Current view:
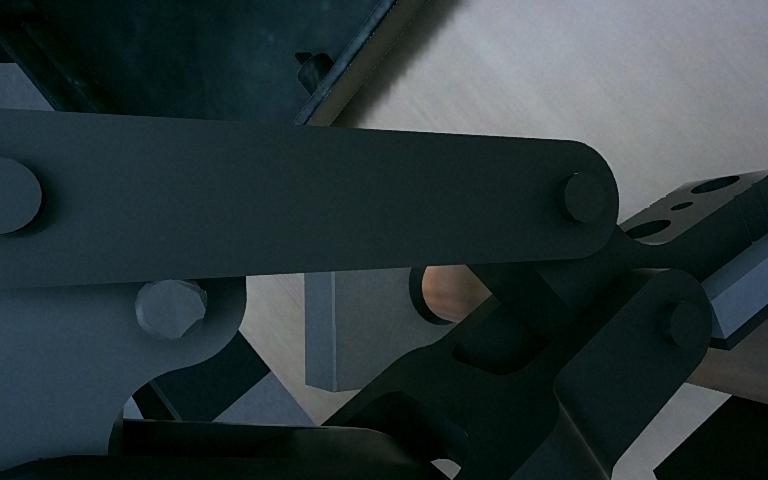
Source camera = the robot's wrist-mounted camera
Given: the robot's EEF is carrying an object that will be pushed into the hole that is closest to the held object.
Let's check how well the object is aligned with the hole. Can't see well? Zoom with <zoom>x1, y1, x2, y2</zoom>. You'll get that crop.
<zoom>360, 200, 500, 340</zoom>
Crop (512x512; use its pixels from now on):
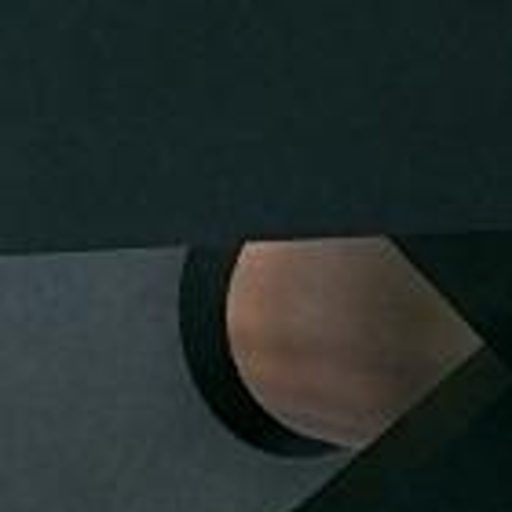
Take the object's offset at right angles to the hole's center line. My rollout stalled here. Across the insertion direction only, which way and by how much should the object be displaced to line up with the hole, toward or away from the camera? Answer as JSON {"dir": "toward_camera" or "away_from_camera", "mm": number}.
{"dir": "toward_camera", "mm": 1.7}
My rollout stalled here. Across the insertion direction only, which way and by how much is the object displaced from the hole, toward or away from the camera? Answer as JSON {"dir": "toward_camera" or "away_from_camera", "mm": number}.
{"dir": "away_from_camera", "mm": 1.7}
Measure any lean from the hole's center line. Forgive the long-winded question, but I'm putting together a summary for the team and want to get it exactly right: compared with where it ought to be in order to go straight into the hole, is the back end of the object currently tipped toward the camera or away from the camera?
Toward
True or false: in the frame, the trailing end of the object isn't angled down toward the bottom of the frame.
False
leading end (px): [335, 311]
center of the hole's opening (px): [295, 314]
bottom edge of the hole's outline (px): [311, 458]
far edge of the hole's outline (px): [403, 304]
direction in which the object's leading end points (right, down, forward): [-0.33, 0.03, 0.94]
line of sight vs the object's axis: 28°
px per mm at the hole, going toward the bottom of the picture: 9.3
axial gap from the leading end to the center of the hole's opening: 4.7 mm
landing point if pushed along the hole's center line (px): [307, 314]
